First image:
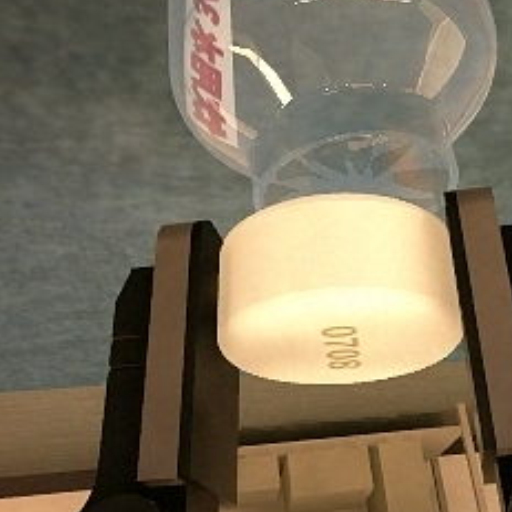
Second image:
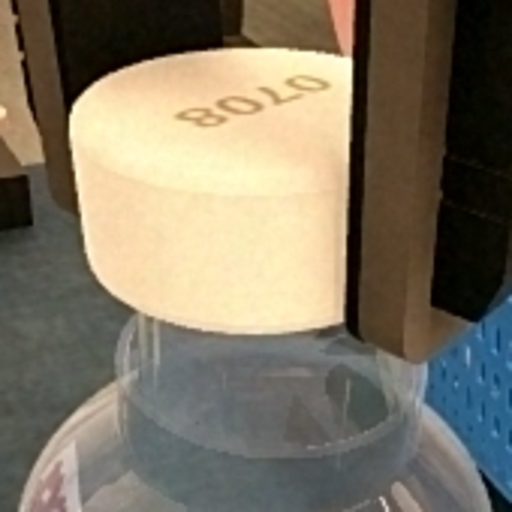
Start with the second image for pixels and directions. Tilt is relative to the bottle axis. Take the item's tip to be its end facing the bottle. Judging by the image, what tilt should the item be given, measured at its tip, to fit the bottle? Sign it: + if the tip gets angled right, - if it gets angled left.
-5°
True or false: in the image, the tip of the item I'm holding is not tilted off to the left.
True
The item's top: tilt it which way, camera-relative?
Toward the camera.
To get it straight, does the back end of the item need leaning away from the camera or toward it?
Toward the camera
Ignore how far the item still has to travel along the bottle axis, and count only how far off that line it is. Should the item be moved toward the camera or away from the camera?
toward the camera
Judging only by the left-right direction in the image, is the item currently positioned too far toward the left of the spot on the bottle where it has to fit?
Yes
